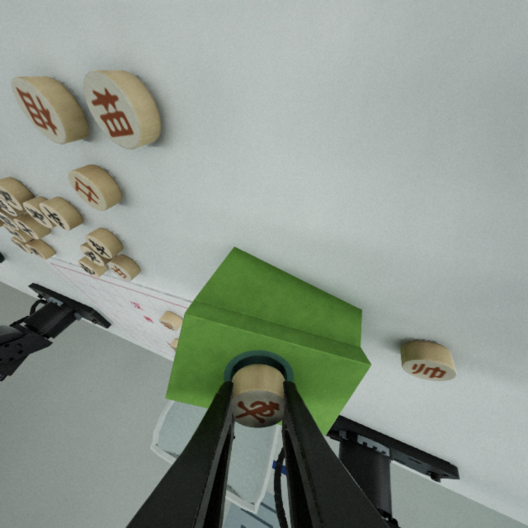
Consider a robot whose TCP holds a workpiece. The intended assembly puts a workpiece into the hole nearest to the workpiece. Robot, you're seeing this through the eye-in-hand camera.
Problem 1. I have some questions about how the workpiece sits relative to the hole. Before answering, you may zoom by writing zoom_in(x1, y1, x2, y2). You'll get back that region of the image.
zoom_in(210, 320, 310, 420)
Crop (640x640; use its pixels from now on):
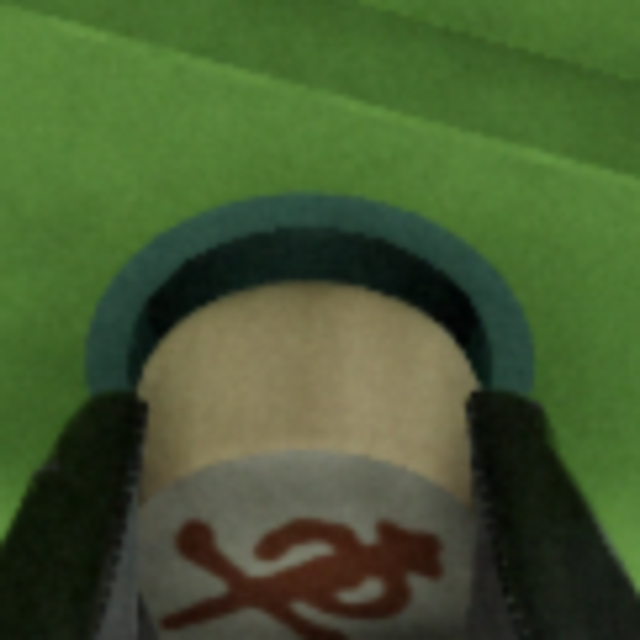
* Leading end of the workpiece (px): (308, 396)
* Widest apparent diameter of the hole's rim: 364 px
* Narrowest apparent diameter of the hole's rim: 274 px
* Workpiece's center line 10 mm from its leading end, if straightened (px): (303, 533)
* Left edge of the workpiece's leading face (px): (137, 393)
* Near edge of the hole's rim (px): (314, 227)
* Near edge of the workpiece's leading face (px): (313, 273)
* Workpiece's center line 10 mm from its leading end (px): (305, 540)

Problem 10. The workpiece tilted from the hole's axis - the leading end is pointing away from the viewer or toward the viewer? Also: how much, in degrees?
Toward, 4°

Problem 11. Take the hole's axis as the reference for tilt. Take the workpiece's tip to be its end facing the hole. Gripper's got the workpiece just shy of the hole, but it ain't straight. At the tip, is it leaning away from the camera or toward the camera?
Toward
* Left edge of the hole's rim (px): (126, 367)
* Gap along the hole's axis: 3 mm
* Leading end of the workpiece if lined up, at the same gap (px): (308, 406)
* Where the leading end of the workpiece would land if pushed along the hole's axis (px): (309, 363)
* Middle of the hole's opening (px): (309, 372)

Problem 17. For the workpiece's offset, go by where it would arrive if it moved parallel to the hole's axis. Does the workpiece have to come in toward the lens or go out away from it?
out

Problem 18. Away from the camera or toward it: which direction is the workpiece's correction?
Away from the camera.

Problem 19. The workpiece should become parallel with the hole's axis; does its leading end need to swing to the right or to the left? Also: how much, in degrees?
Right, 1°
